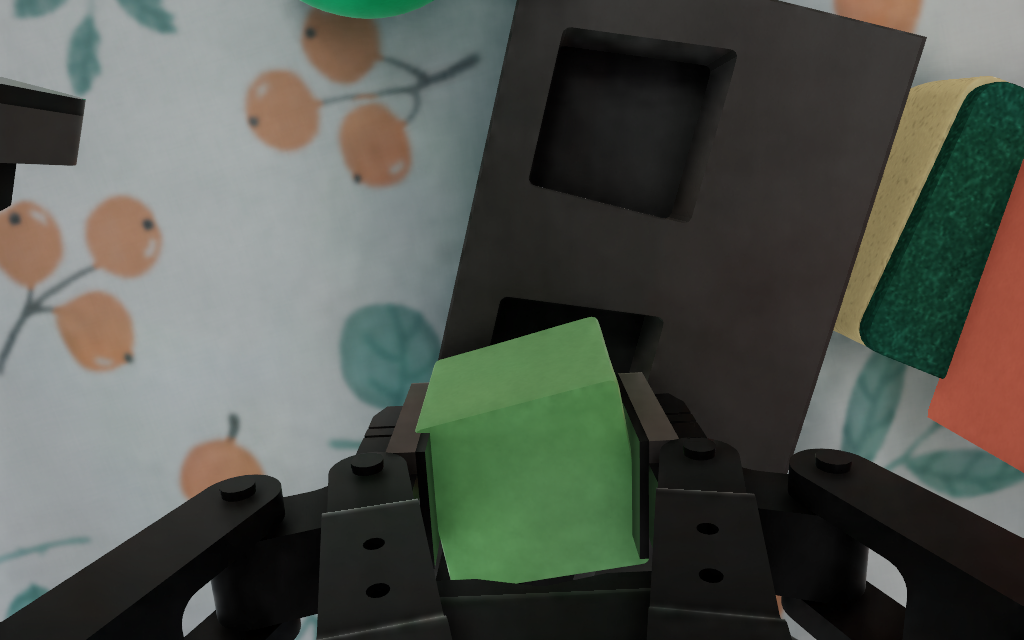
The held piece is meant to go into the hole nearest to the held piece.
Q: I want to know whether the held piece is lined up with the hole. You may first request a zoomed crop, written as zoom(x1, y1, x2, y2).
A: zoom(290, 130, 760, 600)
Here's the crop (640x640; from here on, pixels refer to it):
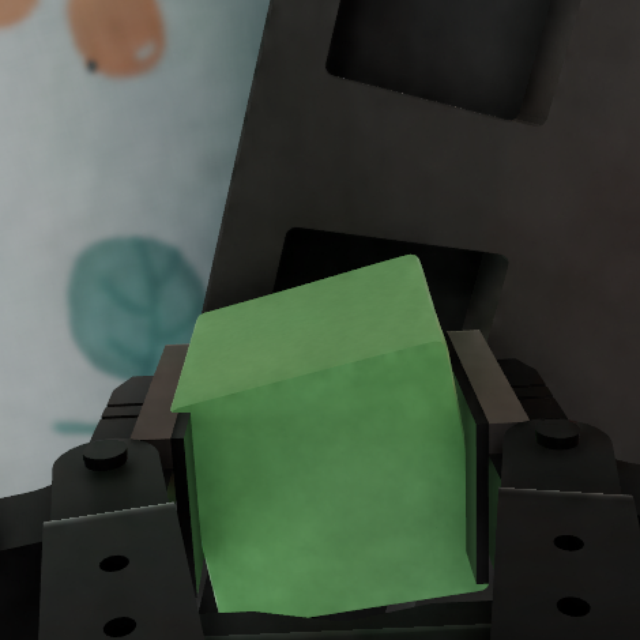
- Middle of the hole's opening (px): (375, 338)
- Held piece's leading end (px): (325, 379)
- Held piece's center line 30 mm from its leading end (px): (332, 461)
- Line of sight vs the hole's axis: 16°
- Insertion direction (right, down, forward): [0.01, -0.19, 0.98]
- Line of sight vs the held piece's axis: 22°
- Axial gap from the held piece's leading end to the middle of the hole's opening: 7.9 mm
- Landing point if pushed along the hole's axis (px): (324, 365)
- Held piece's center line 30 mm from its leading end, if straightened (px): (328, 445)
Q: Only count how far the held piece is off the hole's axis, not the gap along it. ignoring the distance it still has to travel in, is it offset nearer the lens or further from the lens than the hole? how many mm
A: further from the lens, 3.7 mm
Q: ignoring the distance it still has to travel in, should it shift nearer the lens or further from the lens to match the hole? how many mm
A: nearer the lens, 3.7 mm
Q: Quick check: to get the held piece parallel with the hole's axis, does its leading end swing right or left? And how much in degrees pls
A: 0°
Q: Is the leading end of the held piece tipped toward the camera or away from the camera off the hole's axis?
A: Toward
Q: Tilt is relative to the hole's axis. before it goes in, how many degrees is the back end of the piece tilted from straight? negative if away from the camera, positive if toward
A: -5°
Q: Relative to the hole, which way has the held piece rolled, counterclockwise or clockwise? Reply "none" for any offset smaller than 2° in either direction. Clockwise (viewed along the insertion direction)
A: Counterclockwise
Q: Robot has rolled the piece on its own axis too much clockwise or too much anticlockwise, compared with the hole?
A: anticlockwise
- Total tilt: 5°
